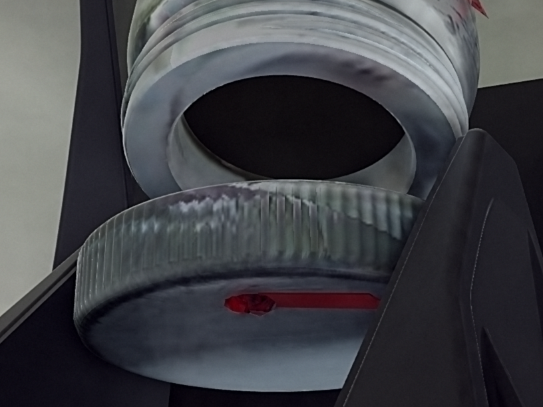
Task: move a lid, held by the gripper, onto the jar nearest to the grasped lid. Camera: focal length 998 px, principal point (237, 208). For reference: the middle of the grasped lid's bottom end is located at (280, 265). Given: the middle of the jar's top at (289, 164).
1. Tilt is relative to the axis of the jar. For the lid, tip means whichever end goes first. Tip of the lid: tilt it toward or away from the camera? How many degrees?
Away, 12.8°

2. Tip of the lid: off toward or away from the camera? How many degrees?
Toward, 12.8°

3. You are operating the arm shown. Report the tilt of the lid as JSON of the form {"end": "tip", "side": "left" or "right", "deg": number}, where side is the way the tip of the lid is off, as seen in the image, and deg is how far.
{"end": "tip", "side": "left", "deg": 5.9}

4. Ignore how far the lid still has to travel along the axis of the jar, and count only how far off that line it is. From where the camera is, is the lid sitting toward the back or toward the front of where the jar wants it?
back

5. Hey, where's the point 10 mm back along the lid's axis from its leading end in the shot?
(282, 338)

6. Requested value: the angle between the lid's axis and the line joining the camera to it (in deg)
68.8
